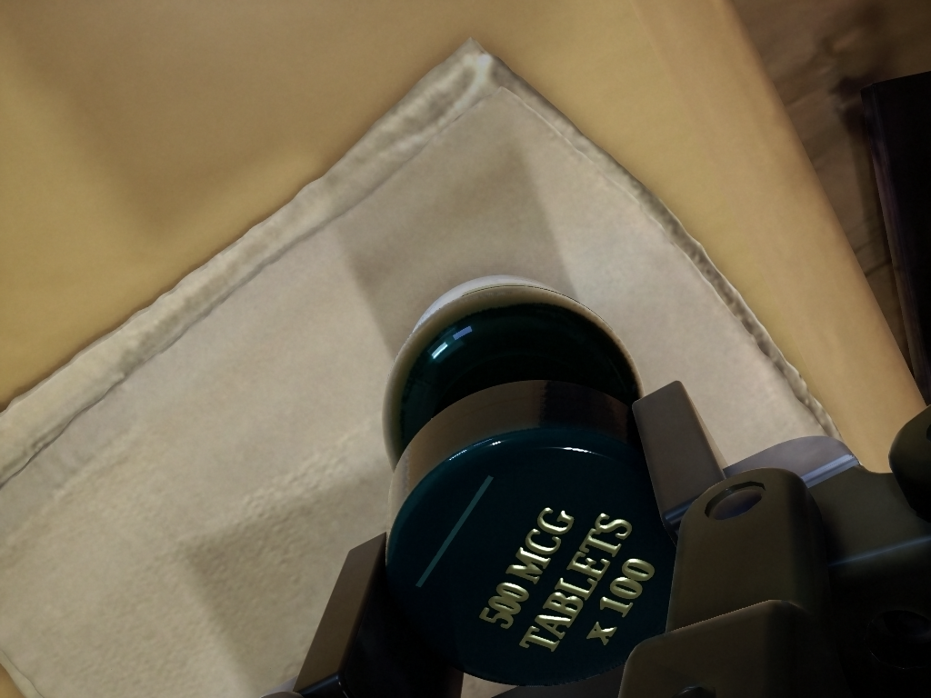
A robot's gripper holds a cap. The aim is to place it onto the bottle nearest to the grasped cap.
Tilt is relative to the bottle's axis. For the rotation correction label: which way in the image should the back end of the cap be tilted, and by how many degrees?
Left, 2°
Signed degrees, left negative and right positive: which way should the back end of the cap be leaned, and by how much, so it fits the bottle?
-2°
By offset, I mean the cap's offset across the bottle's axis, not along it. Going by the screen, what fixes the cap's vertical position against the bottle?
Bring it higher
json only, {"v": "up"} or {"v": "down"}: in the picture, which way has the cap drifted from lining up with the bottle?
{"v": "down"}
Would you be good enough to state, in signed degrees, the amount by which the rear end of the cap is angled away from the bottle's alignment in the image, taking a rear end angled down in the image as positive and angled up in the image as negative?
+19°
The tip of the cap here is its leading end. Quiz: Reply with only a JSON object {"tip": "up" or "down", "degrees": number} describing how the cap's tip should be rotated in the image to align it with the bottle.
{"tip": "down", "degrees": 19}
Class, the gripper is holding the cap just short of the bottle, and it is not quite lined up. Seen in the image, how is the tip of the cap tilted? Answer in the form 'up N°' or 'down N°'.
up 19°
